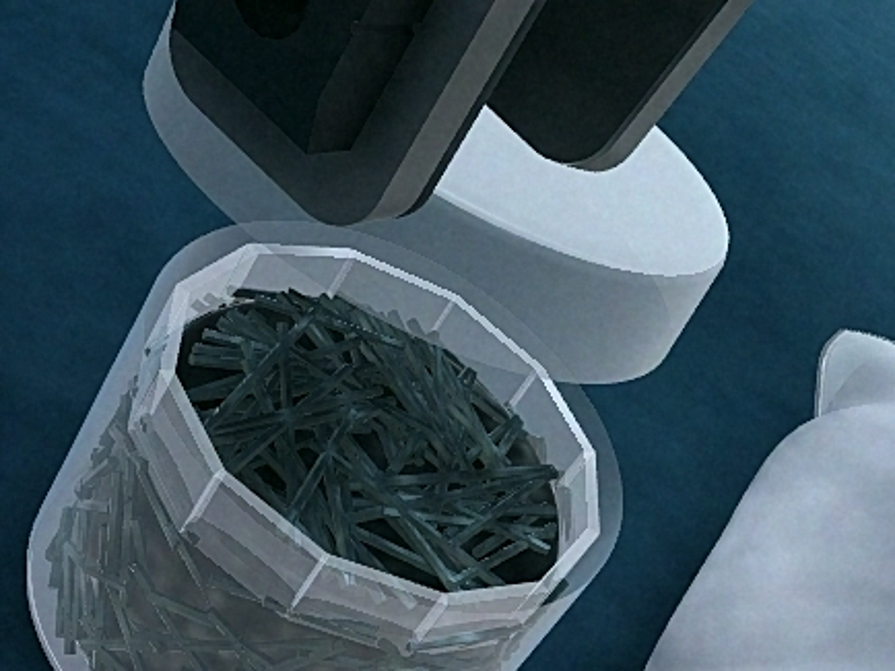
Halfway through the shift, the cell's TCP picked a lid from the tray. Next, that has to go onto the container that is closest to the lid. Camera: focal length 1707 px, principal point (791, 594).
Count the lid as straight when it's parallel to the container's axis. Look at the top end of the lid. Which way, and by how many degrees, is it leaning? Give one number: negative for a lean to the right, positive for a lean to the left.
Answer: +4°
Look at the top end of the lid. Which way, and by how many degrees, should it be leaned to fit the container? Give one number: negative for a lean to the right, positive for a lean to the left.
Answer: -4°
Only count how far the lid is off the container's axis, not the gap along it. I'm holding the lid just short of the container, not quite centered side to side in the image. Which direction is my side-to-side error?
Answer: Leftward.
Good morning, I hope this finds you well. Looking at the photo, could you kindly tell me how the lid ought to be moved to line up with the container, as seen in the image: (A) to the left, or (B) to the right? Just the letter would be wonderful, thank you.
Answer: B
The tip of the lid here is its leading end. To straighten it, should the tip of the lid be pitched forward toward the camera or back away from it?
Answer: The tip should be pitched back away from the camera.
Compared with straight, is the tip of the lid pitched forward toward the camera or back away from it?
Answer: The tip is pitched forward toward the camera.
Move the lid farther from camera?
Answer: No
